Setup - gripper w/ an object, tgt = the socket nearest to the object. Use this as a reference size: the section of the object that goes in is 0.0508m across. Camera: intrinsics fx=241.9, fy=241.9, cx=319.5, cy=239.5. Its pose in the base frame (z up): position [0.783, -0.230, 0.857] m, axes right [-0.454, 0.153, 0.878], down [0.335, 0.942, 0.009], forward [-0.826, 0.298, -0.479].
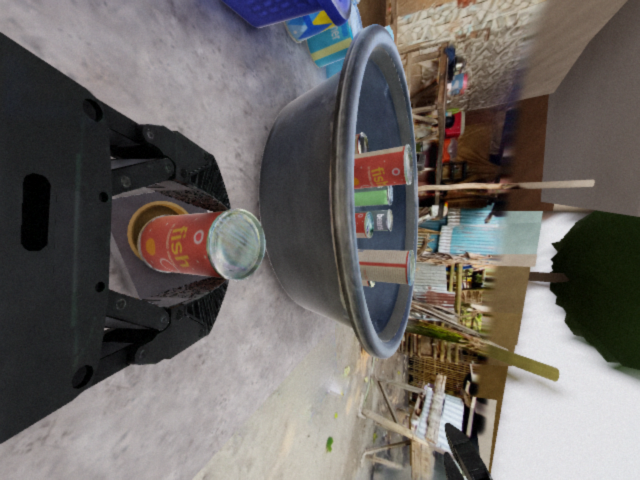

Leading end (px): (169, 243)
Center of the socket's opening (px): (165, 233)
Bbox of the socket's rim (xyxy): [131, 204, 193, 263]
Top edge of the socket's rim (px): (166, 204)
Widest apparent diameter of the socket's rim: 62 px
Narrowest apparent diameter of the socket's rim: 59 px
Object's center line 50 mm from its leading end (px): (206, 244)
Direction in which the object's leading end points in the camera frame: [-0.87, 0.00, 0.48]
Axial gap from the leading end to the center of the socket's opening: 0.3 mm
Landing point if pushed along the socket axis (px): (169, 243)

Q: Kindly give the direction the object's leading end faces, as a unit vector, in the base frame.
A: [0.00, 0.01, -1.00]

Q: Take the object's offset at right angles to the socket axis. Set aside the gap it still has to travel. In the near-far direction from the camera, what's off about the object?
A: It's too far from the camera.

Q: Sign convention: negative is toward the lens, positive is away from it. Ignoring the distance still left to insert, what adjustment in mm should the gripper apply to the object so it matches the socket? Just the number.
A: -3.5

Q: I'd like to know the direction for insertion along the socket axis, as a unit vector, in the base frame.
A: [0.00, 0.00, -1.00]

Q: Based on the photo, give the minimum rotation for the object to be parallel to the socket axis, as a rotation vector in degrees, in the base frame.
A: [0, 0, 0]

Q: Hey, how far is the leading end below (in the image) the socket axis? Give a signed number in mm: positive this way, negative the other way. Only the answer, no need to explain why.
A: 8.5

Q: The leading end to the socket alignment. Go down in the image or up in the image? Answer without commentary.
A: Up
